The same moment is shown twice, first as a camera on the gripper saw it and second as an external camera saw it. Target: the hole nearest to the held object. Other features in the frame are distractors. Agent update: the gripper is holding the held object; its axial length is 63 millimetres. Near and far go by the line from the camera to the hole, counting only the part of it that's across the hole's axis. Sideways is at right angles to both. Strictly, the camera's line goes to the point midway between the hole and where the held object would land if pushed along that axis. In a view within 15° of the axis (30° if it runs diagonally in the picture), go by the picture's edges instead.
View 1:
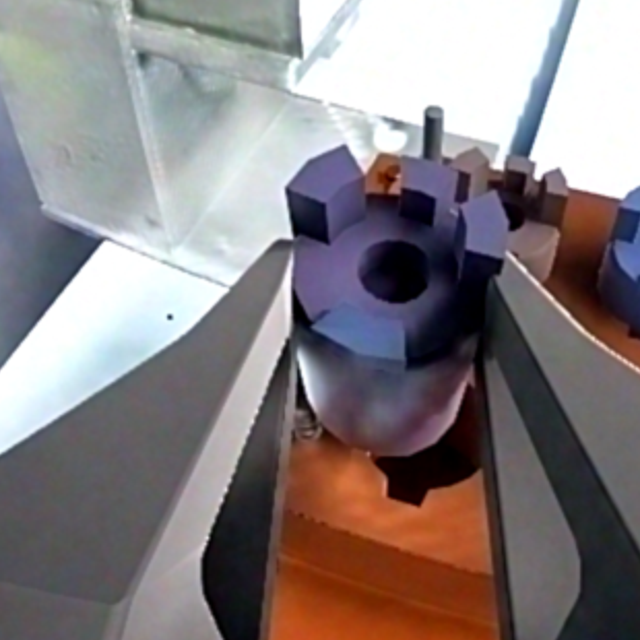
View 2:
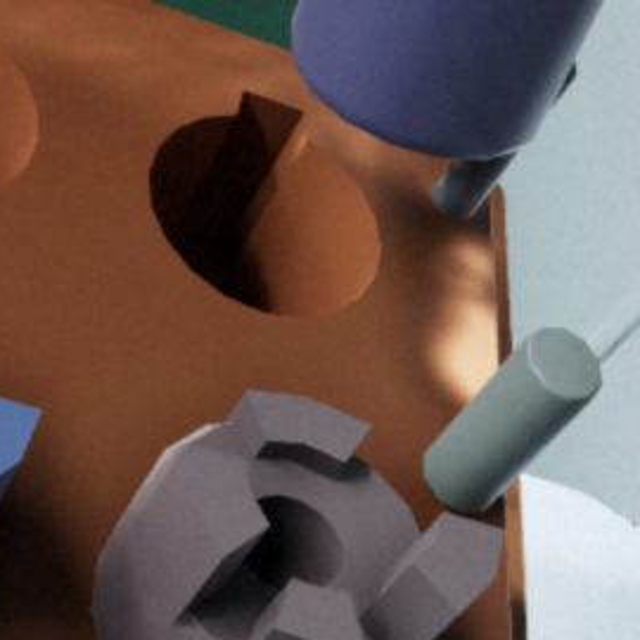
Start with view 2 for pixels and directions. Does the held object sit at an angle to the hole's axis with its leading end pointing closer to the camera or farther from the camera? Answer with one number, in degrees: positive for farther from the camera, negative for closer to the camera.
-8
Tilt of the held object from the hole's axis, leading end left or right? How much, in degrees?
Right, 8°
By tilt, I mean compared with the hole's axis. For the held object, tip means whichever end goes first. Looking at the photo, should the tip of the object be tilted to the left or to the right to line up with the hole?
To the left.
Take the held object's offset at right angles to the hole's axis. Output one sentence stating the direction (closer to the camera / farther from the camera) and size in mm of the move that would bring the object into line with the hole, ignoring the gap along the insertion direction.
Move it 5.6 mm closer to the camera.
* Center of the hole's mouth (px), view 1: (426,436)
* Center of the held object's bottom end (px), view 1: (384,388)
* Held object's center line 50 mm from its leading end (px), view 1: (388,273)
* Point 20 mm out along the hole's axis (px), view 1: (430,391)
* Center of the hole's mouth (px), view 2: (268,199)
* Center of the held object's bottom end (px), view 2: (412,84)
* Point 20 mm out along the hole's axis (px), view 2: (339,82)
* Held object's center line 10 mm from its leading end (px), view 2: (446,6)
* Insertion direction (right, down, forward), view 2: [-0.42, 0.53, 0.74]
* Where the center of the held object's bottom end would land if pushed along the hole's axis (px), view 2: (334,204)
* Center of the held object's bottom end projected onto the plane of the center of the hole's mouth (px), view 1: (384,435)
